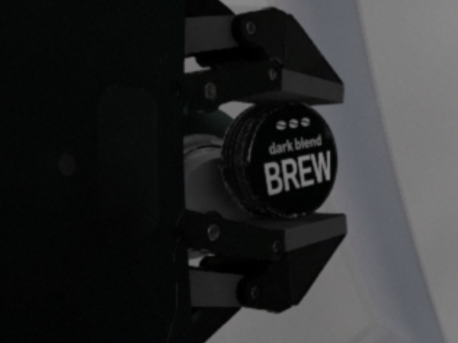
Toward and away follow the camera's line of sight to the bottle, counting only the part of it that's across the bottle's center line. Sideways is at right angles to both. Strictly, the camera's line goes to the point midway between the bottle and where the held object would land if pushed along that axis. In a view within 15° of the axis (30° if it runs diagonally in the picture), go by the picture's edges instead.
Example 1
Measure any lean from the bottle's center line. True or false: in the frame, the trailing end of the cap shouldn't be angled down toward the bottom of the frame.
False
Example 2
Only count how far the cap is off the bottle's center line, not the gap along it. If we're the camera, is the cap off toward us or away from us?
away from us
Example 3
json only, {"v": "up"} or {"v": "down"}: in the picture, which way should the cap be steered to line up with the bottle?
{"v": "down"}
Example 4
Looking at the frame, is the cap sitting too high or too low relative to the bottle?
Too high
